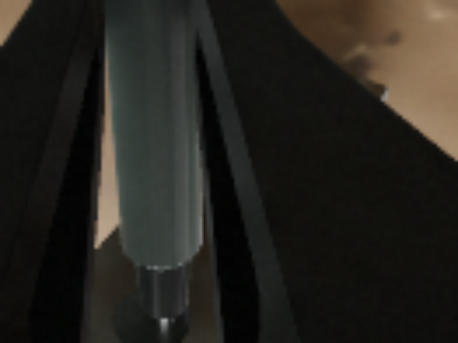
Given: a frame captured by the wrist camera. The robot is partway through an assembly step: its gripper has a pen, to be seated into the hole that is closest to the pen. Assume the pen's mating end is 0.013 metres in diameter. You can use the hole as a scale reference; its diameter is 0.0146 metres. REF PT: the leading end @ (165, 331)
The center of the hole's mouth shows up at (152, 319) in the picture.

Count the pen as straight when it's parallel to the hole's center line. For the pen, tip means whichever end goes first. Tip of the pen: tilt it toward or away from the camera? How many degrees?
Away, 19°
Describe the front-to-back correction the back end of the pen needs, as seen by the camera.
Leaning toward the camera
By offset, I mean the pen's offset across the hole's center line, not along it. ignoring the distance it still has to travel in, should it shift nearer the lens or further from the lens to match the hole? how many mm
further from the lens, 5 mm
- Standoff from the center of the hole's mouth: 5 mm
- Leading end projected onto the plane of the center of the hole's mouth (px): (166, 339)
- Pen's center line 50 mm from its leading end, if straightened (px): (158, 202)
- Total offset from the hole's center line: 5 mm
